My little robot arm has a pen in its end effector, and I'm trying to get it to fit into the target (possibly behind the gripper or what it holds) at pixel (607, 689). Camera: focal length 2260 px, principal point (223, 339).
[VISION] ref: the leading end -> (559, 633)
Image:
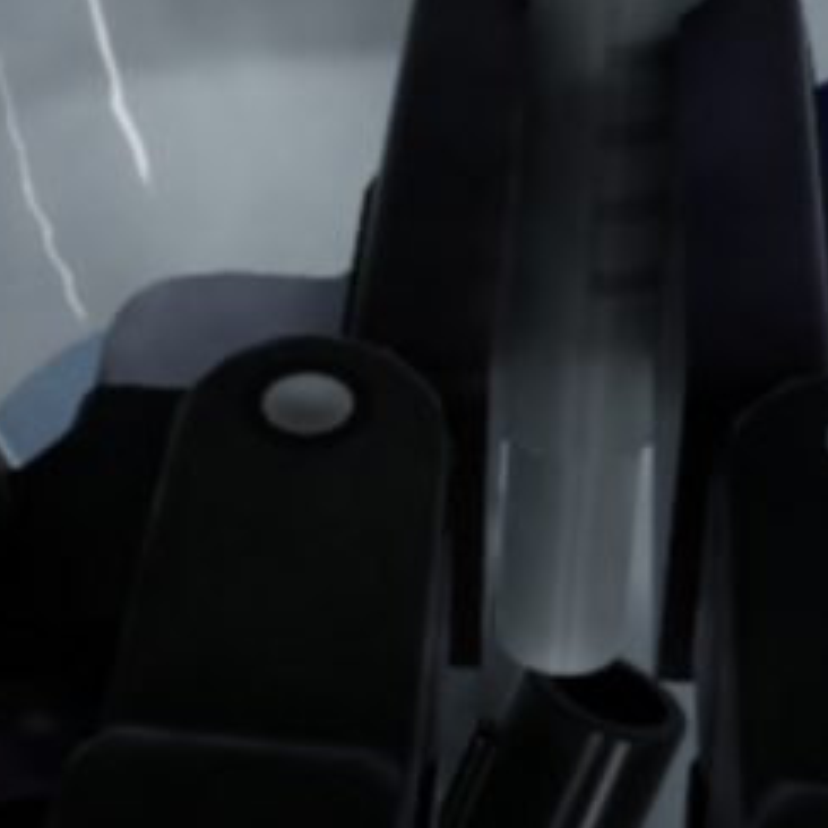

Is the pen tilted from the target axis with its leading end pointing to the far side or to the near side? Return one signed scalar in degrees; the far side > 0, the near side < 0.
+16
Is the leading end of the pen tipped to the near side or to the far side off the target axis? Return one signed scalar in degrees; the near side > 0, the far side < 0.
-16
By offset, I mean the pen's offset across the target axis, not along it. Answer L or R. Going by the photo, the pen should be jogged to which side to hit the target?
R
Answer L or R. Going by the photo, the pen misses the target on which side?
L
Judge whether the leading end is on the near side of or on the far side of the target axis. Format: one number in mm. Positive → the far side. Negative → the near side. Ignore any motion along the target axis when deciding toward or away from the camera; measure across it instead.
-7
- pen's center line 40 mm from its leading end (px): (600, 97)
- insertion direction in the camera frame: [-0.31, 0.88, 0.36]
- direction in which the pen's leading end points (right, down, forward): [0.02, 0.85, 0.52]
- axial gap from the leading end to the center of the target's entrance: 6 mm
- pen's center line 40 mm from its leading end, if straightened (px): (799, 90)
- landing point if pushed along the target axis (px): (530, 701)
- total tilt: 21°
